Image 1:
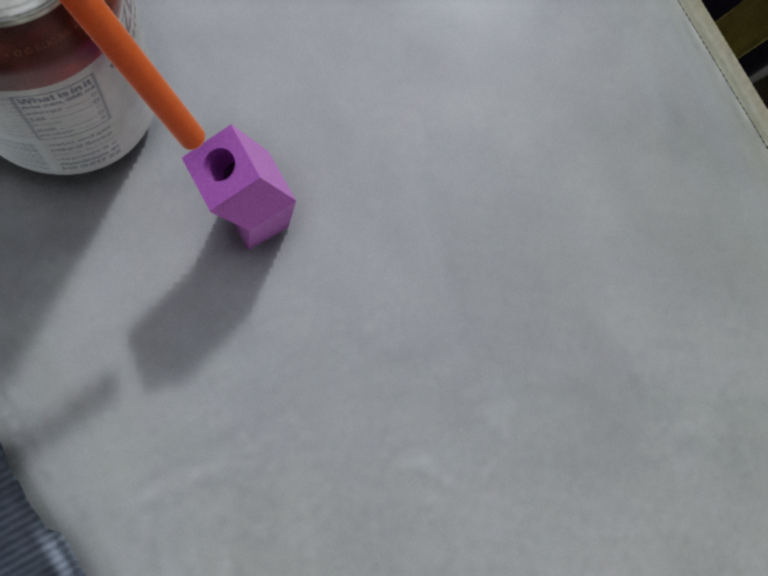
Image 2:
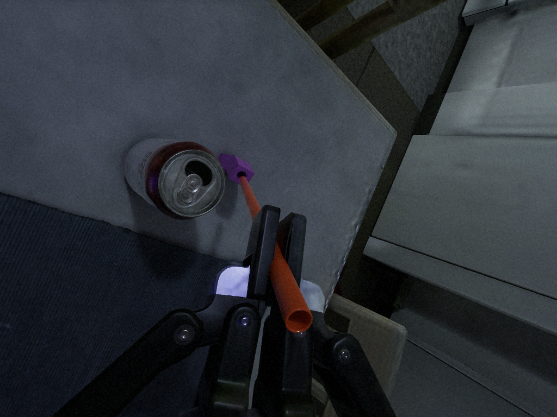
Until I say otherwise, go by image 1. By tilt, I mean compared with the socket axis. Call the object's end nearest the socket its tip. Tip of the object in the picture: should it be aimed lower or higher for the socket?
higher
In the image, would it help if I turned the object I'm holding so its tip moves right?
Yes
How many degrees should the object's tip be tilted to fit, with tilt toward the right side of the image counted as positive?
2°
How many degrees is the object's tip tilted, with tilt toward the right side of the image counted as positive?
-2°
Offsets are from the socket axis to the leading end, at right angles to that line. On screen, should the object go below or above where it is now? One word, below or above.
below
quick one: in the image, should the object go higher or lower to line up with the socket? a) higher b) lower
b
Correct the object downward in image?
Yes
